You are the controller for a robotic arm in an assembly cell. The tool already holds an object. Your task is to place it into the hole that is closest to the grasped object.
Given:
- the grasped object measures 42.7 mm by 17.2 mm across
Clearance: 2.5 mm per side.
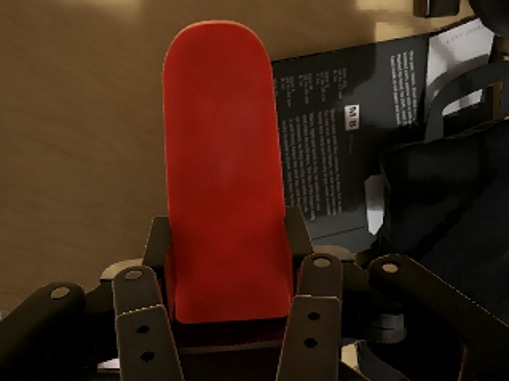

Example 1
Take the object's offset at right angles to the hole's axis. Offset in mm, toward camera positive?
-3.1 mm
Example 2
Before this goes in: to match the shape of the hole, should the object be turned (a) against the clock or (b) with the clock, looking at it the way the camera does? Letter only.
a
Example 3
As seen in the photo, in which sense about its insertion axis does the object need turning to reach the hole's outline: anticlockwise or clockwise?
anticlockwise
